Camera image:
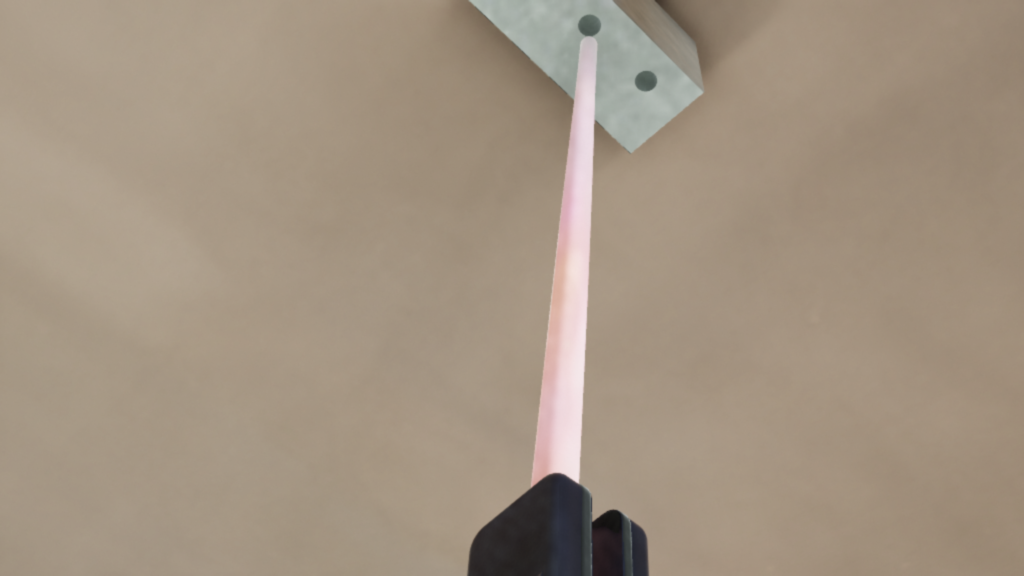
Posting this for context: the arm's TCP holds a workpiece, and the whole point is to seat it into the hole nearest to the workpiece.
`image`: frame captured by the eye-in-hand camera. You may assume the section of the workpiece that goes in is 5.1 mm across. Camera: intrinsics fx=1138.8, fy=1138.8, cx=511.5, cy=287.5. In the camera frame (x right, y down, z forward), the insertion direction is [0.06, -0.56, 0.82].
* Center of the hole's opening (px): (589, 25)
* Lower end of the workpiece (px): (589, 42)
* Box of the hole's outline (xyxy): [578, 14, 601, 36]
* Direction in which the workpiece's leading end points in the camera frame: [0.09, -0.58, 0.81]
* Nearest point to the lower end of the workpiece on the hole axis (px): (589, 56)
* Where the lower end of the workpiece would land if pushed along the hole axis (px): (589, 11)
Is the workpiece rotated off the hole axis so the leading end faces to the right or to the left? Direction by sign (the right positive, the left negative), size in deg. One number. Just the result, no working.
1
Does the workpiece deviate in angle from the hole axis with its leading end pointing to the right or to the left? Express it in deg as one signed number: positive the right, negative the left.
1
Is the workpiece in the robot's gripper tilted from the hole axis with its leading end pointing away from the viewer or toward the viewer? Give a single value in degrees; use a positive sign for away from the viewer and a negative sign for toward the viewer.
-1
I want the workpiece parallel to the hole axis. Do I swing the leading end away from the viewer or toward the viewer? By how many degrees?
Away, 1 degree
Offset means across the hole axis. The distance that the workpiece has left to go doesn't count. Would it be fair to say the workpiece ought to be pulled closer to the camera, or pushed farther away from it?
pushed
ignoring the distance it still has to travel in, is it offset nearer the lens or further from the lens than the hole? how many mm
nearer the lens, 4 mm
